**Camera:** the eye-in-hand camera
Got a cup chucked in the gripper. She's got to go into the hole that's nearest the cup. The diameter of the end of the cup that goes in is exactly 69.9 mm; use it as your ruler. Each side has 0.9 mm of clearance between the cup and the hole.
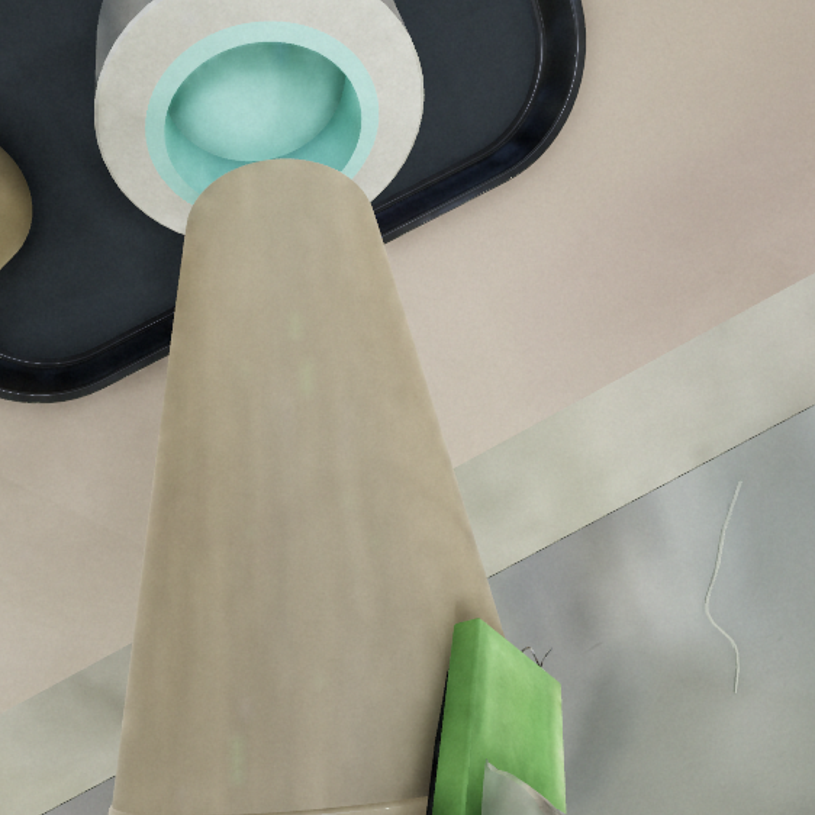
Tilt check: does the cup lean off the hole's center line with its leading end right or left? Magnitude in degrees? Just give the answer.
5° right

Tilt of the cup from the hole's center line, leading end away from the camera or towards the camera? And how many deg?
1° away

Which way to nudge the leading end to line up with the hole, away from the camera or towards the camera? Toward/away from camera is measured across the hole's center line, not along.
towards

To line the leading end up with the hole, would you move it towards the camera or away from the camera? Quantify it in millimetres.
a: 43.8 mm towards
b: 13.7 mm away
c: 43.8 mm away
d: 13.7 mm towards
d
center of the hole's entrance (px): (264, 137)
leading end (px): (281, 229)
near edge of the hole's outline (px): (246, 43)
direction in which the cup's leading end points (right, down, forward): [-0.07, -0.84, 0.54]
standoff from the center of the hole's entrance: 32.7 mm
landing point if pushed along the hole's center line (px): (268, 166)
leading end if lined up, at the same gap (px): (277, 201)
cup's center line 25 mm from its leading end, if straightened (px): (291, 284)
